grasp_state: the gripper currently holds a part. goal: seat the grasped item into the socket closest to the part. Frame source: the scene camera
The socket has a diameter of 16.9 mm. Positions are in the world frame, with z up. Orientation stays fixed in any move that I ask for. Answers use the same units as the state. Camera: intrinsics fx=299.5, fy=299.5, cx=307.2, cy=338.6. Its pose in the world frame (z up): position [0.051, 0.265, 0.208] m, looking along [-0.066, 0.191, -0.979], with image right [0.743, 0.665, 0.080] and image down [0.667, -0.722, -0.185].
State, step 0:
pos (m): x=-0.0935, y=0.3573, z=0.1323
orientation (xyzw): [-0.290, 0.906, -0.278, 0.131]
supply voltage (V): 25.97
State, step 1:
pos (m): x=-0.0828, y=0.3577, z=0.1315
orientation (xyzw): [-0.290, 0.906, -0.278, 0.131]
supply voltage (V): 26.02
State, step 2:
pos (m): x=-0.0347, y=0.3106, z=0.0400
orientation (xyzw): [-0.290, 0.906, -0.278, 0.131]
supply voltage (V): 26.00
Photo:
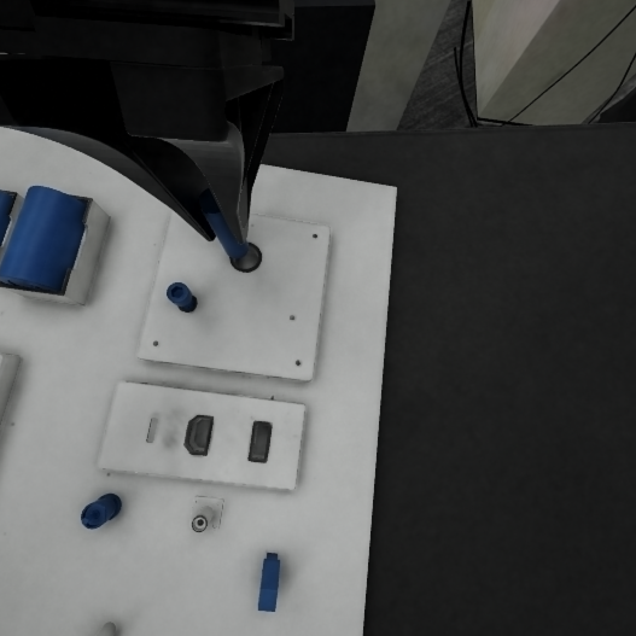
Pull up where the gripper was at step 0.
x=-0.0935, y=0.3573, z=0.1323
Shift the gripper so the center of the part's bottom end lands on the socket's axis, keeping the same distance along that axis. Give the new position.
x=-0.0277, y=0.3110, z=0.0400
